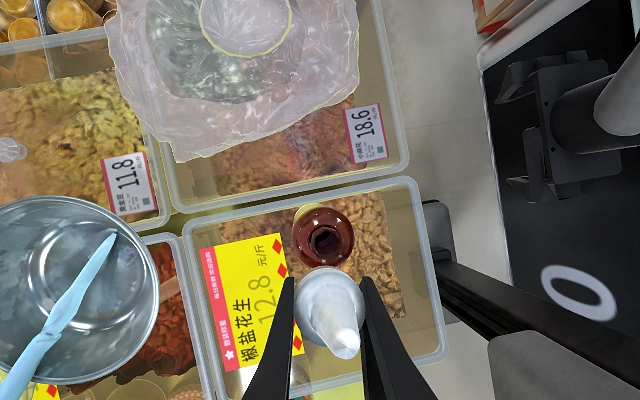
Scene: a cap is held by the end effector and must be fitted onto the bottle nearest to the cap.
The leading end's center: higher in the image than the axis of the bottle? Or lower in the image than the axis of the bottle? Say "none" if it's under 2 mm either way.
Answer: lower
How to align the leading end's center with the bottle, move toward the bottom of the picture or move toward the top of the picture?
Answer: up
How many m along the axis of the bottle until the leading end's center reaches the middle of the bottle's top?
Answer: Unclear when looking along the axis: roughly 0.0790 to 0.1020 m. A side view would settle it.
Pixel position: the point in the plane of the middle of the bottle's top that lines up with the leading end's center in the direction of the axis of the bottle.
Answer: x=314, y=258
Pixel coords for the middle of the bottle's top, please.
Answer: x=327, y=245
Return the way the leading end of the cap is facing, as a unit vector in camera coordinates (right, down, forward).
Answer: [-0.08, 0.10, 0.99]
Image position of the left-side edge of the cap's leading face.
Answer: x=292, y=299
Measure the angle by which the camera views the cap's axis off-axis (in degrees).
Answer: 13
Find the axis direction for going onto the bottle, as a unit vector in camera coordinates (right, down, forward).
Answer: [-0.07, -0.02, 1.00]
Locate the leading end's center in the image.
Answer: x=325, y=298
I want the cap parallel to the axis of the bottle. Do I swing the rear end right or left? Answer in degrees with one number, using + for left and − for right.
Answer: +1
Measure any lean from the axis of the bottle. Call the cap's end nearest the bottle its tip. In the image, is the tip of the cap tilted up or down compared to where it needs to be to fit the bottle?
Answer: down
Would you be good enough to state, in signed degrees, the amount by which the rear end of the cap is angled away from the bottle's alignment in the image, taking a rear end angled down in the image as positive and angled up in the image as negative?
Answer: -7°
